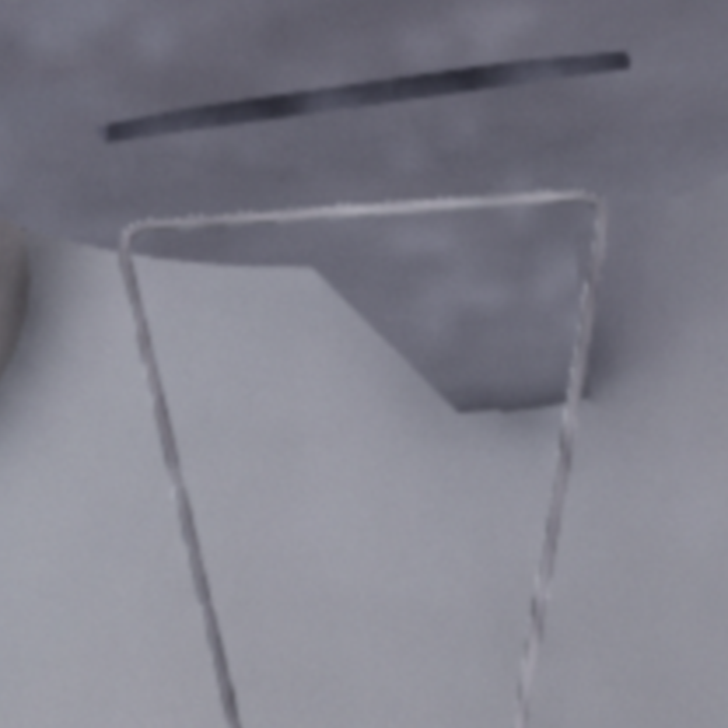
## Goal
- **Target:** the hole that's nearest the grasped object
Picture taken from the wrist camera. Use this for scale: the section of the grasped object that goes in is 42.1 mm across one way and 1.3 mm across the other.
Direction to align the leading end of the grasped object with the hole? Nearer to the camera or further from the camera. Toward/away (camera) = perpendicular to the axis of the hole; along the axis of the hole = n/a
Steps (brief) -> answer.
Leading end at (361,203), hole at (357,95)
Gap along the axis ≈ 5.7 mm
Pushed straight in, it lands at (357,142)
Its miss has a component of 46.9 px further from the camera
Scale that way ≈ 4.84 px/mm
Offset = 46.9 / 4.84 = 9.7 mm
=> nearer

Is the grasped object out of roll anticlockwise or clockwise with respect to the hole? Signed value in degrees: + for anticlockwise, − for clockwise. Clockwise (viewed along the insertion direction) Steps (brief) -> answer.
Across its leading end, its midline runs from (124,219) to (600,187)
Matched to the hole, that would run from (132,231) to (598,174)
So it's rolled about 8° clockwise
=> -8

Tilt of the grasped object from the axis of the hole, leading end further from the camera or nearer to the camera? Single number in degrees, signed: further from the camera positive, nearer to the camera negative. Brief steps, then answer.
Leading end at (361,203)
30 mm back along its center line: (376,546)
If it were straight, that would be at (383,547)
The difference has a component of 1.0 px nearer to the camera
At about 3.03 px/mm, that's 1.0 / 3.03 = 0.3 mm
Its tail end leans asin(0.3 / 30) = 1° that way, so its leading end points further from the camera
=> 1

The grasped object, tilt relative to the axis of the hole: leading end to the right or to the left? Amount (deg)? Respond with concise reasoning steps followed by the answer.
Leading end at (361,203)
30 mm back along its center line: (376,546)
If it were straight, that would be at (383,547)
The difference has a component of 6.4 px to the left
At about 12.42 px/mm, that's 6.4 / 12.42 = 0.5 mm
Its tail end leans asin(0.5 / 30) = 1° that way, so its leading end points to the right
=> 1 degree right

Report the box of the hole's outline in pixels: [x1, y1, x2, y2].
[97, 54, 630, 138]

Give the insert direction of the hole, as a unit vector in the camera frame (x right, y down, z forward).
[-0.06, -0.91, 0.40]
